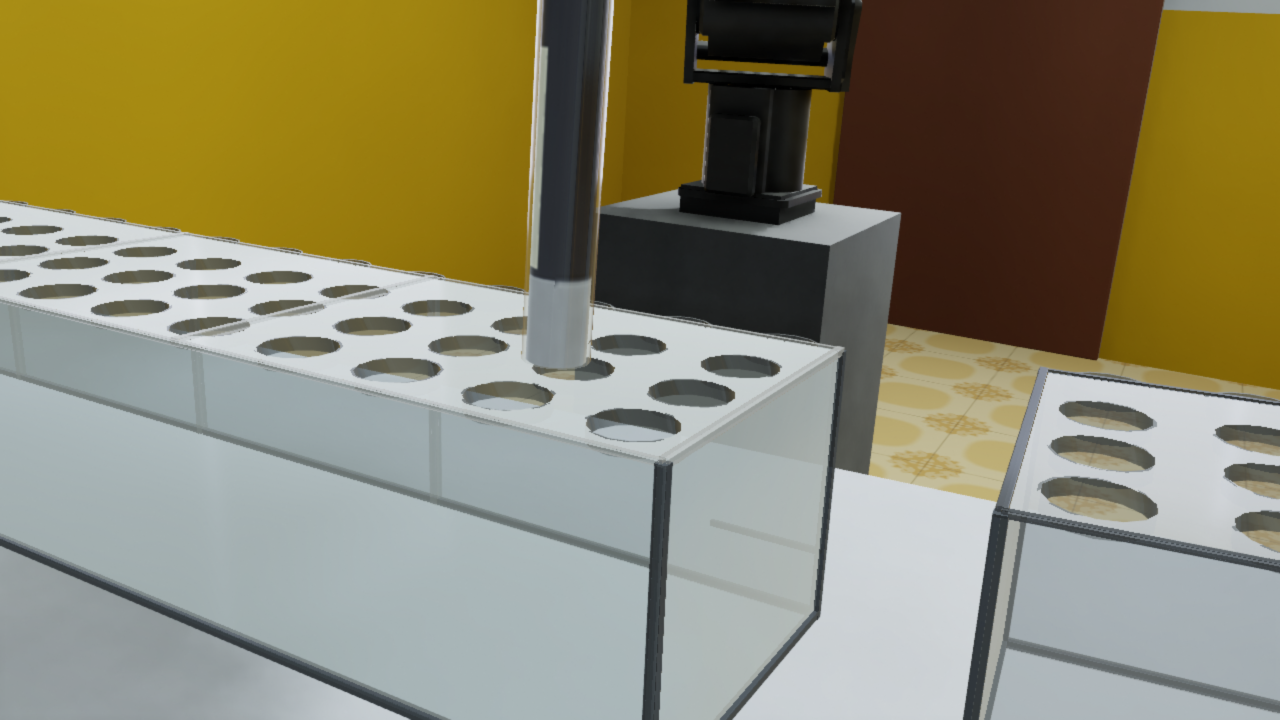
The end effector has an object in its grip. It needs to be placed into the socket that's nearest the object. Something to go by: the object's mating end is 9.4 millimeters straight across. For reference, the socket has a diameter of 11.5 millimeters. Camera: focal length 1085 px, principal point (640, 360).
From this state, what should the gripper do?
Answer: Move the object 3 mm to the right and 4 mm away from the viewer. Then guide it straight in.
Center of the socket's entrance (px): (573, 368)
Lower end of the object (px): (555, 359)
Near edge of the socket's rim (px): (573, 381)
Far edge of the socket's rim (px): (573, 356)
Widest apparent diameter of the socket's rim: 83 px
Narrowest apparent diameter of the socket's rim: 24 px
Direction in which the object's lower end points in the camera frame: [-0.08, 0.95, 0.30]
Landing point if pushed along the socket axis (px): (555, 377)
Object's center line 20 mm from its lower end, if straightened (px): (560, 214)
